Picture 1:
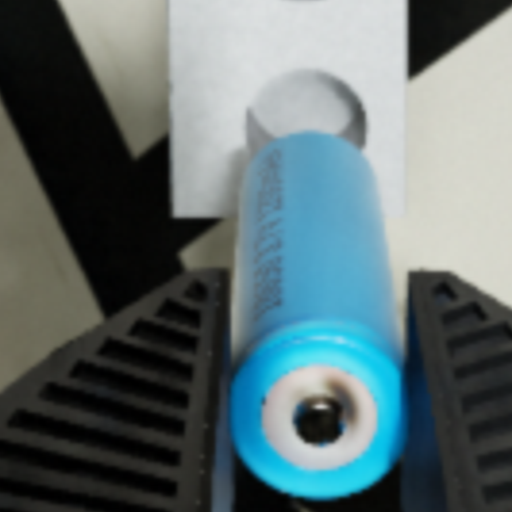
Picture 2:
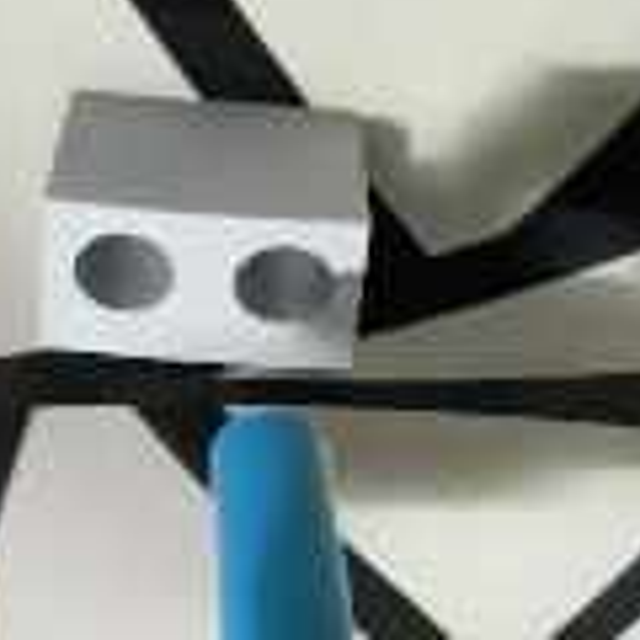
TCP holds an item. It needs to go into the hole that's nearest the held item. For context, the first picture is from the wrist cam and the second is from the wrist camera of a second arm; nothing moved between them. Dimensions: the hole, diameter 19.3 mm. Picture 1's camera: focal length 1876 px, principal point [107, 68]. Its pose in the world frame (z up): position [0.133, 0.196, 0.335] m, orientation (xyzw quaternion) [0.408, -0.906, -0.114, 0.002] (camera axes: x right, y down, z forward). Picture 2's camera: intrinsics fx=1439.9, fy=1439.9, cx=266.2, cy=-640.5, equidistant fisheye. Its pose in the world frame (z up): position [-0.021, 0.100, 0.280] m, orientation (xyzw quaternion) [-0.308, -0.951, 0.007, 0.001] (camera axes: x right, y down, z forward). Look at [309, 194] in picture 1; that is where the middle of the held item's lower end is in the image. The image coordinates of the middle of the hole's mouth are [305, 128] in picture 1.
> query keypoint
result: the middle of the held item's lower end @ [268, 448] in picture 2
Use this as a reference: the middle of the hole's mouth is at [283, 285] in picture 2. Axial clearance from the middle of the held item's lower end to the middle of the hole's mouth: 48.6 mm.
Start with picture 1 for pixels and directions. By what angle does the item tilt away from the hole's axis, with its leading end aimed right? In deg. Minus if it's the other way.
0

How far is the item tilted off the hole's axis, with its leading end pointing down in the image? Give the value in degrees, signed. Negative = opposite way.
-3

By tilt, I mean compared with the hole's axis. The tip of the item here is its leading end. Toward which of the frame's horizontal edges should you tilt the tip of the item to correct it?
Toward the bottom edge

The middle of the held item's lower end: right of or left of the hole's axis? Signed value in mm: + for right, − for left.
-0.2

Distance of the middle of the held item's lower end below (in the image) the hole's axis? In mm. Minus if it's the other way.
-2.8

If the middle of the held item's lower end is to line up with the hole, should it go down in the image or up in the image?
Down
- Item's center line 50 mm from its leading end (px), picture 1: [316, 349]
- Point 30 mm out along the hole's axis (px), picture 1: [308, 178]
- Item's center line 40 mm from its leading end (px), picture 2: [285, 623]
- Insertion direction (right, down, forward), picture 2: [0.00, 0.01, 1.00]
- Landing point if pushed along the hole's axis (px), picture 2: [268, 284]
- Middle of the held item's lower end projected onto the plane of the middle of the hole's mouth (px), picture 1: [305, 111]
